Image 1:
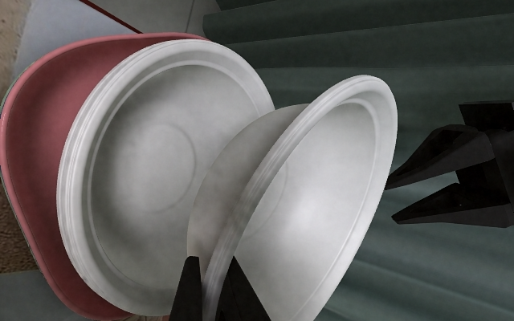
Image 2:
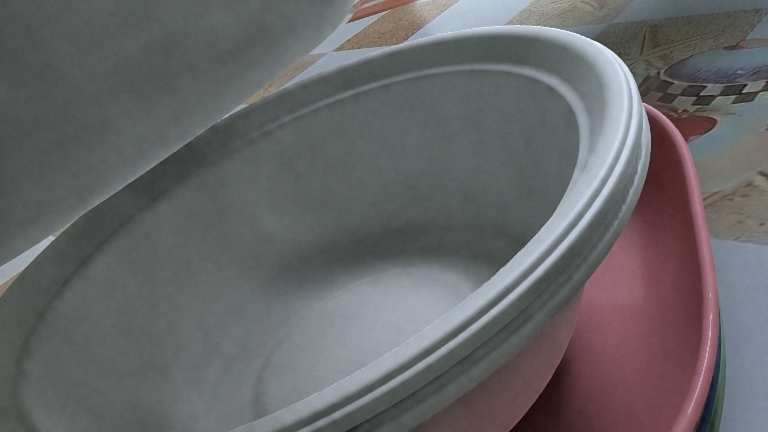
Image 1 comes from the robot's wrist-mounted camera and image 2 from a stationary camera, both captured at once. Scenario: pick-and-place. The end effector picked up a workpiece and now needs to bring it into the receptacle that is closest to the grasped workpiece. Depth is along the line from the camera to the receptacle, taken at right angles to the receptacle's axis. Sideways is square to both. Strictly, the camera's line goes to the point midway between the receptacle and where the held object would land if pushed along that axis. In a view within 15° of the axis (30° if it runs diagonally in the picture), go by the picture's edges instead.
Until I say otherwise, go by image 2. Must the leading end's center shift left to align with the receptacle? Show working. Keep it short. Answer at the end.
Leading end at [172, 145], receptacle at [276, 190]
Gap along the axis ≈ 18.4 mm
Pushed straight in, it lands at [223, 226]
Its miss has a component of 64.2 px left
Scale that way ≈ 5.25 px/mm
Offset = 64.2 / 5.25 = 12.2 mm
So: no
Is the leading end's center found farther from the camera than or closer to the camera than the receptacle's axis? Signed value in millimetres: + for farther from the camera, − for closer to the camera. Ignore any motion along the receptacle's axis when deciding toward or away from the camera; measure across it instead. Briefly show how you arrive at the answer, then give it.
Image 2: leading end at [172, 145], receptacle at [276, 190]
Image 1: leading end at [252, 194], receptacle at [211, 180]
Let g be the gap along the axis, d the offset away from image 2's camera, and s the offset to the right in image 2
s ≈ -12.2 mm
In image 2 it looks 16.0 mm out along the axis: 0.93 g + 0.36 d + 0.02 s = 16.0
In image 1 it looks 1.7 mm across the axis (down is positive): 0.94 d - 0.33 s = 1.7
Solving: g = 18.4 mm, d = -2.5 mm
So: -2.5
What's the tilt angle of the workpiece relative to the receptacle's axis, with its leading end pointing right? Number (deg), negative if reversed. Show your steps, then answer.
Leading end at [172, 145]
20 mm back along its center line: [98, 50]
If it were straight, that would be at [108, 44]
The difference has a component of 12.5 px left
At about 6.04 px/mm, that's 12.5 / 6.04 = 2.1 mm
Its back end leans asin(2.1 / 20) = 6° that way, so its leading end points right
So: +6
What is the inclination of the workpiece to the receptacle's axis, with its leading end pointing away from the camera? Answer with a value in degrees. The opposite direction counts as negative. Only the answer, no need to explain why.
-12
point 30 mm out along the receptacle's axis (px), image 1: [258, 192]
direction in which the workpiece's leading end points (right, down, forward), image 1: [-0.74, -0.36, 0.56]
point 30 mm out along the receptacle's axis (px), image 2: [197, 52]
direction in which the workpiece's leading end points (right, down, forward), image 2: [0.55, 0.79, 0.27]
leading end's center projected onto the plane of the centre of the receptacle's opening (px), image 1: [225, 187]
